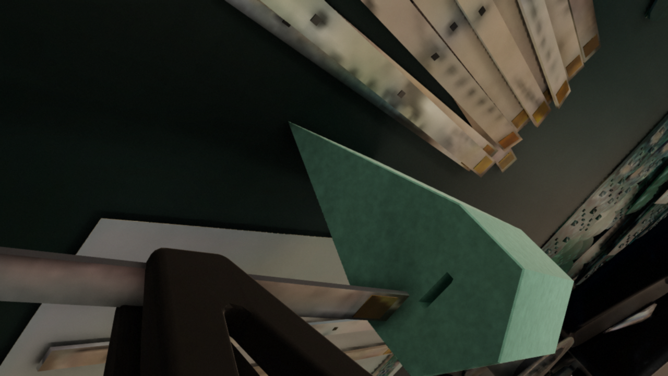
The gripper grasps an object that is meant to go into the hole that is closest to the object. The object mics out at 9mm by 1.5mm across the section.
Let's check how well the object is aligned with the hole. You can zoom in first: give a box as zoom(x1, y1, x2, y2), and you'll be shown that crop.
zoom(300, 176, 500, 376)
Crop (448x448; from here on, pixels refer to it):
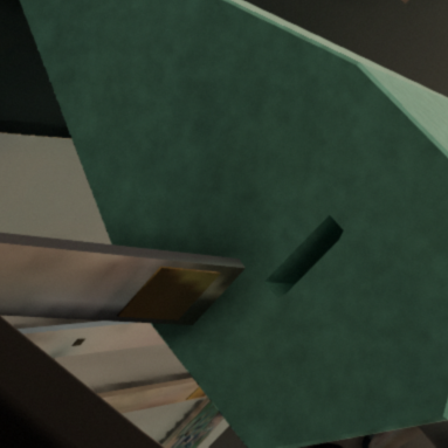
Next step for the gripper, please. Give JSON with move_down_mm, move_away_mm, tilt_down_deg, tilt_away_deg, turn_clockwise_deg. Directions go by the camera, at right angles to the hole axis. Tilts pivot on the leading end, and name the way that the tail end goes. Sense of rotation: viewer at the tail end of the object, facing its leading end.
{"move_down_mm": -4.2, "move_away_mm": -9.0, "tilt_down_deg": 1, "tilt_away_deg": -11, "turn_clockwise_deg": -2}
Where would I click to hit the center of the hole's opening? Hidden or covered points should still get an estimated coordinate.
(304, 257)
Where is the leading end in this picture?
(215, 292)
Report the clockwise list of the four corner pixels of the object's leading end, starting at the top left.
(239, 258), (245, 268), (192, 325), (186, 315)
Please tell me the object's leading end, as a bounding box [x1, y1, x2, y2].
[186, 258, 245, 325]
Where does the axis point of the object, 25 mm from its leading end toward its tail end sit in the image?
(51, 279)
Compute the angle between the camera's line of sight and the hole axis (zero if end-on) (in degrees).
23 degrees
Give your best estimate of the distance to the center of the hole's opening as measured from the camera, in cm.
15.1 cm
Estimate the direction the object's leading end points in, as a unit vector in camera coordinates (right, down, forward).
[0.68, 0.18, 0.72]
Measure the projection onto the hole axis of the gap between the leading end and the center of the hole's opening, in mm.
2 mm
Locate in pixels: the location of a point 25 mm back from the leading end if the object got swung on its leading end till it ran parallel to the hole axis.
(93, 286)
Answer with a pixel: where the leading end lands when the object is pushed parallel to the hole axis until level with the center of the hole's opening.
(223, 292)
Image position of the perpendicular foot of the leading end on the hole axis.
(297, 257)
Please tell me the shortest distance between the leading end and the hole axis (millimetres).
10 mm
